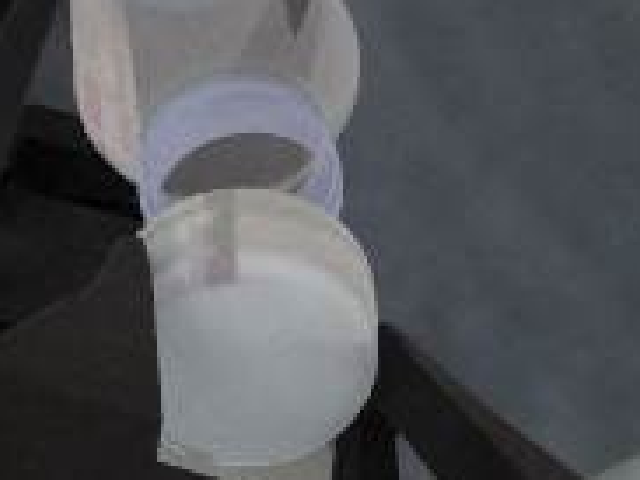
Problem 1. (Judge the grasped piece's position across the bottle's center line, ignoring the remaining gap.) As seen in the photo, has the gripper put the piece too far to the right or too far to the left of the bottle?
It has put it too far to the left.
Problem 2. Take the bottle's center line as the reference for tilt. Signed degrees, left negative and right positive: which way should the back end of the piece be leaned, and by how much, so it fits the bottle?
+5°
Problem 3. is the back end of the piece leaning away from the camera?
no
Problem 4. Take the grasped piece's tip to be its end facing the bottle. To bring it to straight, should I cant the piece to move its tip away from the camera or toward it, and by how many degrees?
Tip toward the camera, 9°
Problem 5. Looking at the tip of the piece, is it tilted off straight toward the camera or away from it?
Away
